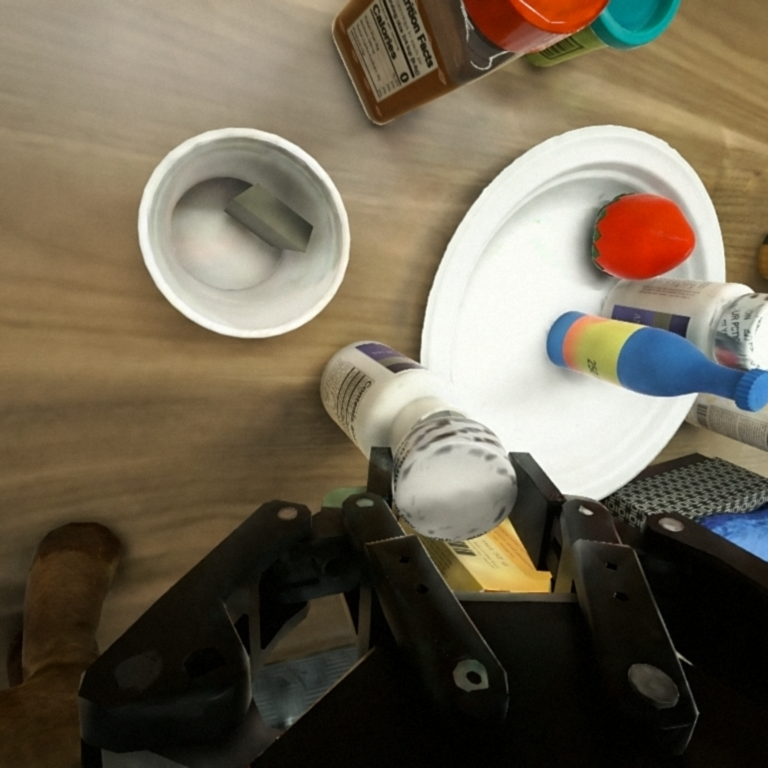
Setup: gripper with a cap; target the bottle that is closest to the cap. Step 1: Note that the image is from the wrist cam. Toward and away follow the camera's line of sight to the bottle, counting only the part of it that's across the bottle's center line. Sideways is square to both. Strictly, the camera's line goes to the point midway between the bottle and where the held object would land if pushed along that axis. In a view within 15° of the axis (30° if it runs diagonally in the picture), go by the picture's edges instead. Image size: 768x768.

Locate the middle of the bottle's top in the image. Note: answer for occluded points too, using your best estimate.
(441, 447)

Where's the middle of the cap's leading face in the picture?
(448, 463)

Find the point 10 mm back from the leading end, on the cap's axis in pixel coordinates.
(452, 481)

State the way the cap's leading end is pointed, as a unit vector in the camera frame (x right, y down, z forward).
[0.00, -0.40, 0.92]

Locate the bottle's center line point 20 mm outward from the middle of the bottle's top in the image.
(471, 471)

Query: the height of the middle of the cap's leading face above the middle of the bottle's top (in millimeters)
11.3 mm

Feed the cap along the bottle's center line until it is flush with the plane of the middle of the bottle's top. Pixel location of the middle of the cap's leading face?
(432, 450)

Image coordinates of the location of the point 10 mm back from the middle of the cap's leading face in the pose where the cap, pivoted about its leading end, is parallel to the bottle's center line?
(464, 477)

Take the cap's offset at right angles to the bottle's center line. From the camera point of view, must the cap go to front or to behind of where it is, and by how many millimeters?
To behind, 2.1 mm

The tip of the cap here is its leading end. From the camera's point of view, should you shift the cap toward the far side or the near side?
The far side

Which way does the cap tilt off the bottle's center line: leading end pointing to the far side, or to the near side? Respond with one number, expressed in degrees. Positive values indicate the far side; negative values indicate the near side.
12.9

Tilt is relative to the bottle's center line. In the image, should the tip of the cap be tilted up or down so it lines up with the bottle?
down

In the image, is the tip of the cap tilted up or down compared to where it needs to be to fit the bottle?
up

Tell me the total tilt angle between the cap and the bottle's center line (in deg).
23.7°
